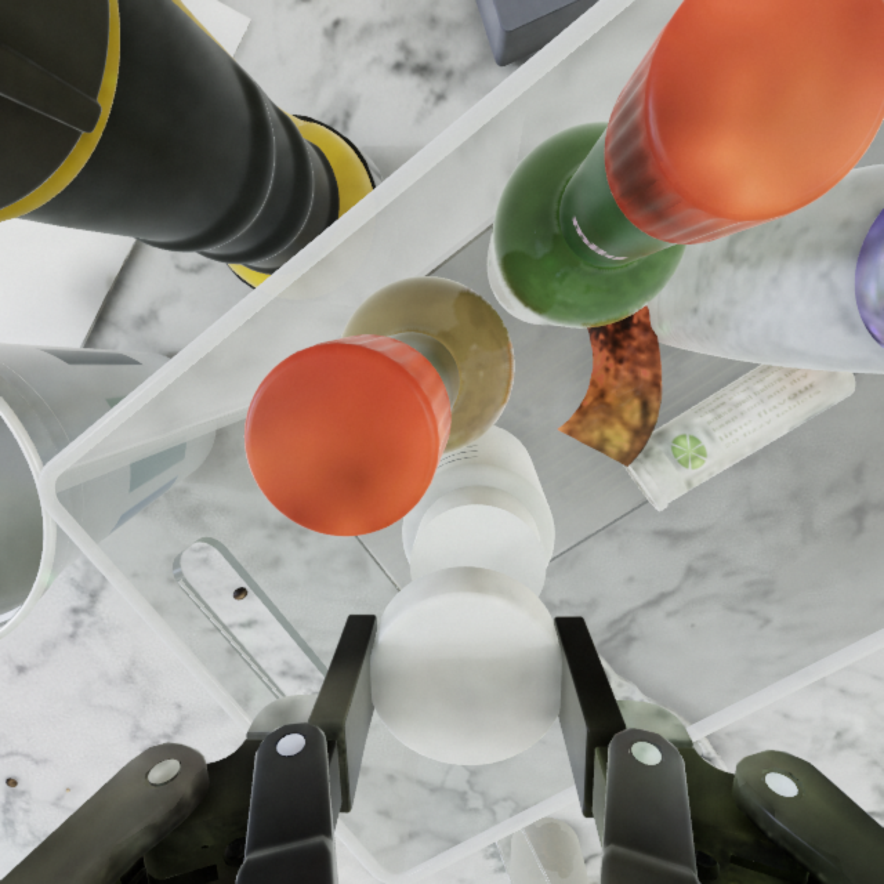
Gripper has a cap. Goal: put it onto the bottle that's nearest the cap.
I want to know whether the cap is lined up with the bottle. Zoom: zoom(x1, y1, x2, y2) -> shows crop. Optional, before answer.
zoom(300, 400, 710, 810)
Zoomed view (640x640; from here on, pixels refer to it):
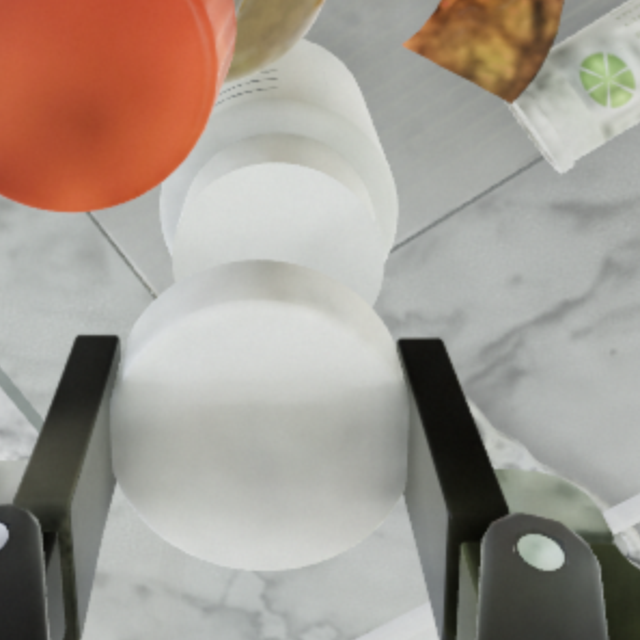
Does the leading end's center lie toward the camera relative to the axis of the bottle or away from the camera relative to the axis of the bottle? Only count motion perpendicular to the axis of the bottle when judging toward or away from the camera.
Away
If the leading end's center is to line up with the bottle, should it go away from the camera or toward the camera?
Toward
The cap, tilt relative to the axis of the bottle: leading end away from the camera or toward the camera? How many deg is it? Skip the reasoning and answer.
0 deg
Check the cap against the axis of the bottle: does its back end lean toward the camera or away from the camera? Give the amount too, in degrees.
0 deg
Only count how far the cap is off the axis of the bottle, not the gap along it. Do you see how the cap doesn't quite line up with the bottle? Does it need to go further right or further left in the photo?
It needs to go further right.
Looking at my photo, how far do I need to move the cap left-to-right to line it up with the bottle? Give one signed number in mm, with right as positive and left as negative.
+2.4 mm
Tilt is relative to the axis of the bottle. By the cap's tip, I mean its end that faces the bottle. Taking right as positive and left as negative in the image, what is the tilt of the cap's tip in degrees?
-2°
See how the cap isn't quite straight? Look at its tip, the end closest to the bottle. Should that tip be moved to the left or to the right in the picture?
Right
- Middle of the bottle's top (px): [276, 263]
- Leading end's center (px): [259, 388]
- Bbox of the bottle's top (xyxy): [171, 163, 384, 358]
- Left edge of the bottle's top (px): [170, 258]
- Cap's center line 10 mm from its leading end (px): [259, 428]
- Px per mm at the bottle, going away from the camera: 4.8
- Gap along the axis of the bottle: 24.4 mm
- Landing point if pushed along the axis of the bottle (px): [263, 310]
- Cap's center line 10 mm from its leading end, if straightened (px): [257, 428]
